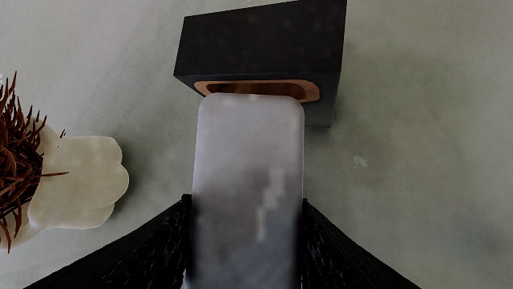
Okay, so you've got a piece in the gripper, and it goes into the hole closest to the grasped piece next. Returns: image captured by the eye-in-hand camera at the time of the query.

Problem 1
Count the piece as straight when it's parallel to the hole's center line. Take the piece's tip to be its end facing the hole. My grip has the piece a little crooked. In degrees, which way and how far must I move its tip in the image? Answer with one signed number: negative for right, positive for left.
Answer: -5°
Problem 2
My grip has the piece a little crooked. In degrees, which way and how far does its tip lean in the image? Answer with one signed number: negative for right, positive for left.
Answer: 5°
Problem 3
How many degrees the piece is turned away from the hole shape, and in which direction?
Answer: 19° clockwise
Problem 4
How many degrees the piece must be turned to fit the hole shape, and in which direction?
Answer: 19° counterclockwise
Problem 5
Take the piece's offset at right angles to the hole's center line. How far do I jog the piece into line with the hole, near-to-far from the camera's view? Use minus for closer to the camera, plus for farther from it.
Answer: +5.3 mm
